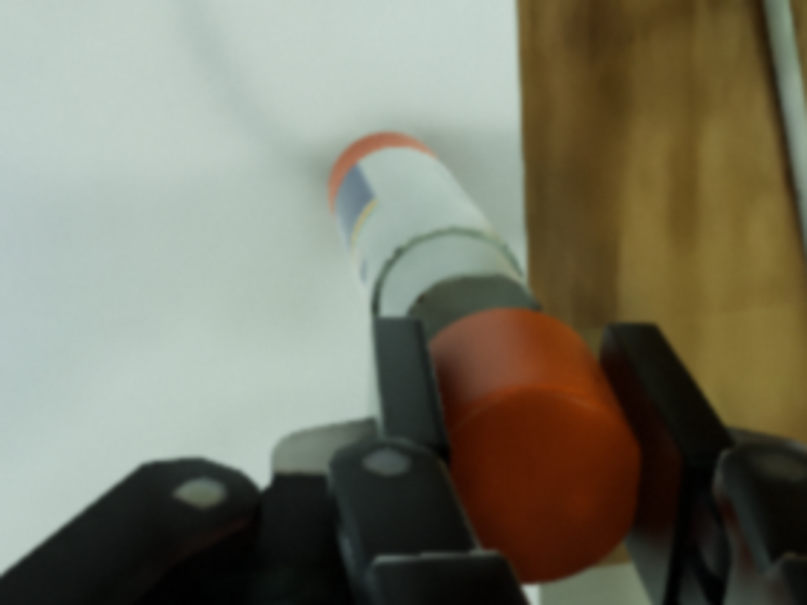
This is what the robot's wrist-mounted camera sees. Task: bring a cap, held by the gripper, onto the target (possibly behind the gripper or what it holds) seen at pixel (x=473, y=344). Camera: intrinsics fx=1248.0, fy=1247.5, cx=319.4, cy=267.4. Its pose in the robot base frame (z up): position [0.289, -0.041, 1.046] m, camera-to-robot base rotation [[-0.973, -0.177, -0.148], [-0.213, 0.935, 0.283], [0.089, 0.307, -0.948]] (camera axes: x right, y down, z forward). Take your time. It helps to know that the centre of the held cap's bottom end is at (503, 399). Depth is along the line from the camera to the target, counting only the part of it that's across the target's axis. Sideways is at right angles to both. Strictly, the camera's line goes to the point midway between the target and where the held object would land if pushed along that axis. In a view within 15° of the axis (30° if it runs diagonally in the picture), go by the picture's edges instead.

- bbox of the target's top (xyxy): [396, 271, 549, 415]
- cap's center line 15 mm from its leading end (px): (520, 450)
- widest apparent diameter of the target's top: 156 px
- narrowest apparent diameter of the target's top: 139 px
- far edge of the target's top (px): (507, 405)
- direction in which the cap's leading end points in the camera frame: [0.00, -0.33, 0.94]
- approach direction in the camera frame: [-0.09, -0.31, 0.95]
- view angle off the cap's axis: 27 deg
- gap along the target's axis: 21.5 mm
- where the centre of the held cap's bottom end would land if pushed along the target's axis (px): (471, 343)
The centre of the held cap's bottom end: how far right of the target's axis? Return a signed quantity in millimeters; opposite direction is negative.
-0.1
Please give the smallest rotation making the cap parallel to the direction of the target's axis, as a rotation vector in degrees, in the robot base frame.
[2, -5, 0]
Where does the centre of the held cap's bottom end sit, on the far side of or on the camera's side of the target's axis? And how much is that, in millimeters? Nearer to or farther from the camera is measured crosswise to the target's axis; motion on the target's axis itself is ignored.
0.4 mm to the camera's side
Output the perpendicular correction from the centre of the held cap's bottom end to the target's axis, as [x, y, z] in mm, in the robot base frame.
[-0.3, 0.2, 0.0]
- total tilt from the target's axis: 5 deg
